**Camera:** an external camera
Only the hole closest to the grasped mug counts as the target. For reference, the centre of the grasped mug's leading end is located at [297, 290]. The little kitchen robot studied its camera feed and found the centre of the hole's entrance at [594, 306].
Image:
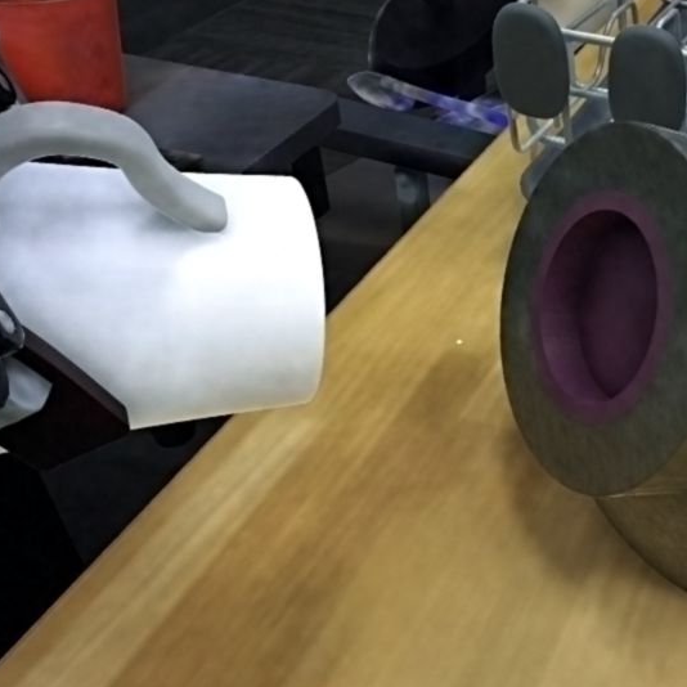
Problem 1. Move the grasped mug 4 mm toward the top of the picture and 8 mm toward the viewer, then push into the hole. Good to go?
Not yet. Swing the grasped mug's tail end 9 degrees toward the top of the picture and 6 degrees toward the viewer, pivoting on its leading end. Then make that move, and guide it straight in.

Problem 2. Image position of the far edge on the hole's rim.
[541, 301]

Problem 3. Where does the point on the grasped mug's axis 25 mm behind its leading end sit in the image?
[200, 295]

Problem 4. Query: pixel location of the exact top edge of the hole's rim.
[604, 208]

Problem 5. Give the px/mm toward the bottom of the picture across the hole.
3.0

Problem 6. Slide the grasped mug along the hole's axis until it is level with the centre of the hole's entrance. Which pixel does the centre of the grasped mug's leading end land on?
[579, 316]
